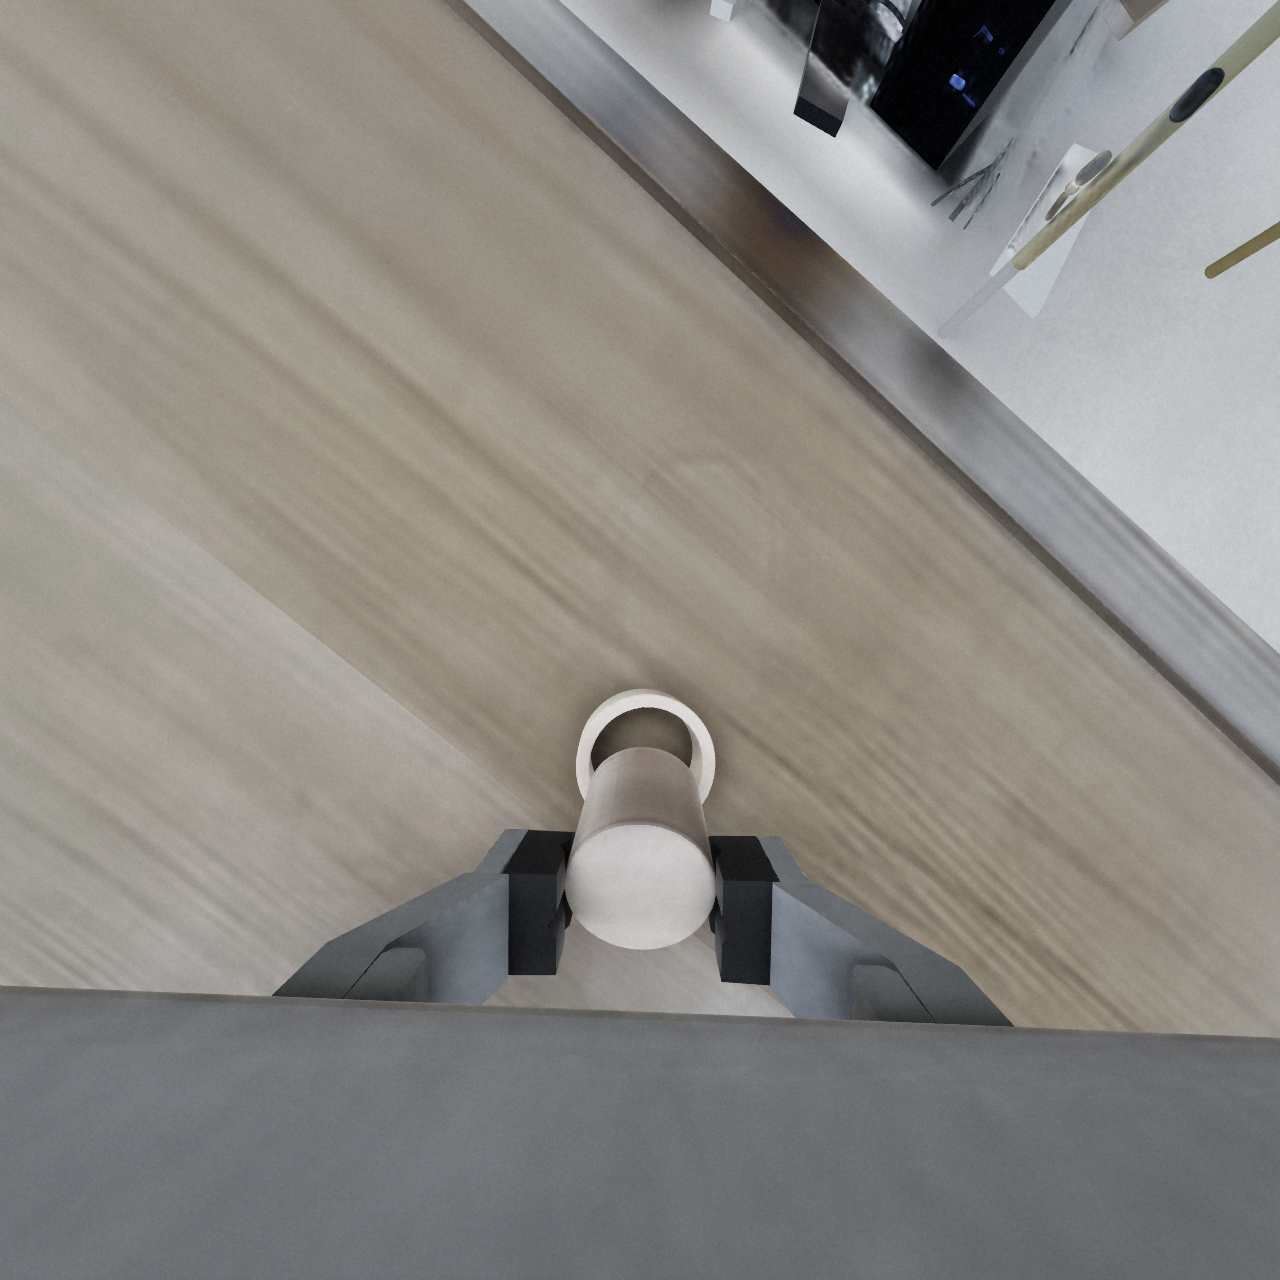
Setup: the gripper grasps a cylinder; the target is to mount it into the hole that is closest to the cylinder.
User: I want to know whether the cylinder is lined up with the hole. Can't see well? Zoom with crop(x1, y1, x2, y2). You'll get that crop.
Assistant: crop(490, 680, 780, 970)
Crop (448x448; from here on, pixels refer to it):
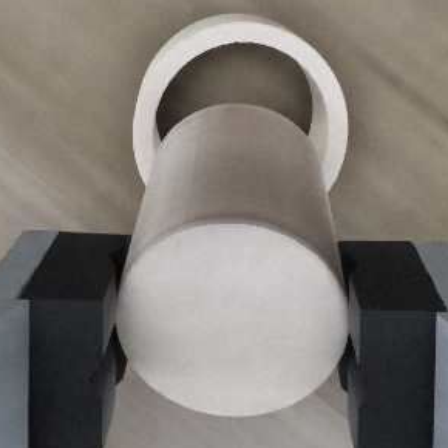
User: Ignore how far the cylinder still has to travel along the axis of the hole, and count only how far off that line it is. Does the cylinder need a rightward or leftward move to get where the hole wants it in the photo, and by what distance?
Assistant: Rightward, 3 mm
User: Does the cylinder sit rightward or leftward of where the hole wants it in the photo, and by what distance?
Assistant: Leftward, 3 mm
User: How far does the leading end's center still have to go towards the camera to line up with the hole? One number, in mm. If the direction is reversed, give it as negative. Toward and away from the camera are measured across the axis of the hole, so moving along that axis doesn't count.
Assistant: 5
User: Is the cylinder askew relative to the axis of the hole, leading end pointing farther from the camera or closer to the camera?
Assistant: Closer
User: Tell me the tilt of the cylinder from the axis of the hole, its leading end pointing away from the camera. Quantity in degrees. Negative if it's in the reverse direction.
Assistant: -11
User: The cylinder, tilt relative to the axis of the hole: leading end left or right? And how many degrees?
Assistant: 11 deg right
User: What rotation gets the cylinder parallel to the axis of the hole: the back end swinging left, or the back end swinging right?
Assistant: Right
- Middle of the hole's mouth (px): [242, 131]
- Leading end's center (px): [237, 179]
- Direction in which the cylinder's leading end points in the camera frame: [0.03, -0.22, 0.97]
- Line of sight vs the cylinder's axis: 35 deg
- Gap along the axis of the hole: 8 mm
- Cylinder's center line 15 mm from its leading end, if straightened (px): [247, 219]
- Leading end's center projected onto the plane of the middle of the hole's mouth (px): [232, 161]
